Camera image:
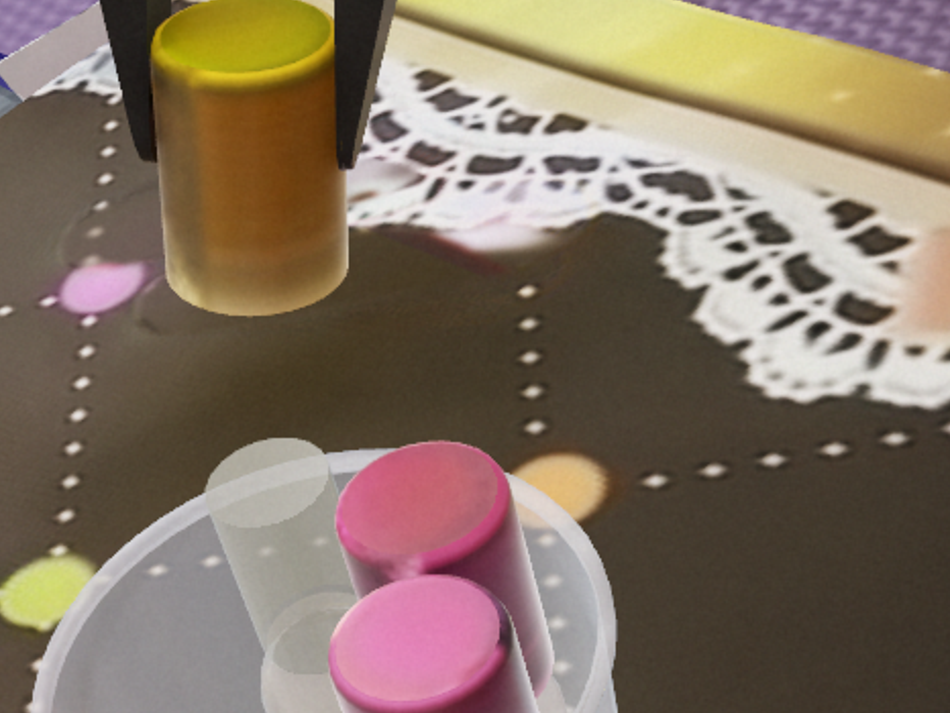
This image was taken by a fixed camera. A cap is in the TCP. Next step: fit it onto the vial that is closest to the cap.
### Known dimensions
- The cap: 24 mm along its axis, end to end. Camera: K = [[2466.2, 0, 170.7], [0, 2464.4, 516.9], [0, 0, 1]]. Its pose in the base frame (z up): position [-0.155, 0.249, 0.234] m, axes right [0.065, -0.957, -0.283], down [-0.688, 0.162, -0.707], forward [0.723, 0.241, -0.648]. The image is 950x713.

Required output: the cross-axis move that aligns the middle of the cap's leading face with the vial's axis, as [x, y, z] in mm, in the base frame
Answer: [-4.7, 4.8, 0.0]

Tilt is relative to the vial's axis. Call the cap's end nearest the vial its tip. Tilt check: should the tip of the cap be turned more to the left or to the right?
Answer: right

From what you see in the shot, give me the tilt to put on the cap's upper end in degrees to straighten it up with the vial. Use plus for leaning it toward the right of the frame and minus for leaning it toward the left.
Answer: -13.2°
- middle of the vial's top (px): [266, 481]
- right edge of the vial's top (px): [327, 460]
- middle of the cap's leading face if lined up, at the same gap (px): [204, 307]

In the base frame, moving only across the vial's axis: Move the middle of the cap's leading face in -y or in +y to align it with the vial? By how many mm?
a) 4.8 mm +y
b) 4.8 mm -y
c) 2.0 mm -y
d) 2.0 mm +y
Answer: a

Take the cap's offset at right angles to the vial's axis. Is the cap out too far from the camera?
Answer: Yes
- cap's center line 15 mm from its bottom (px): [249, 121]

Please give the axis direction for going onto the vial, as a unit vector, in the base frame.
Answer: [0.00, 0.00, -1.00]

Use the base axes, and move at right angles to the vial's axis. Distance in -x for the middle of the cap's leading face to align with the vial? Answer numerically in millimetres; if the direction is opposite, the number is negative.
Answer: 4.7

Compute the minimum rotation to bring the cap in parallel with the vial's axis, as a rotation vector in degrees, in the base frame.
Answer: [-12, -6, 0]
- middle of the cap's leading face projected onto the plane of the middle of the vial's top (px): [315, 441]

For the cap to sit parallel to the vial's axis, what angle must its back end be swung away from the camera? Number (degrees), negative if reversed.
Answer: -2.7

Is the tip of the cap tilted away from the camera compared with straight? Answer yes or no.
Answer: no
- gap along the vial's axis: 22.1 mm
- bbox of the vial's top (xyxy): [205, 437, 328, 526]
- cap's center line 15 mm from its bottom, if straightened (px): [212, 134]
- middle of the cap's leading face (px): [257, 266]
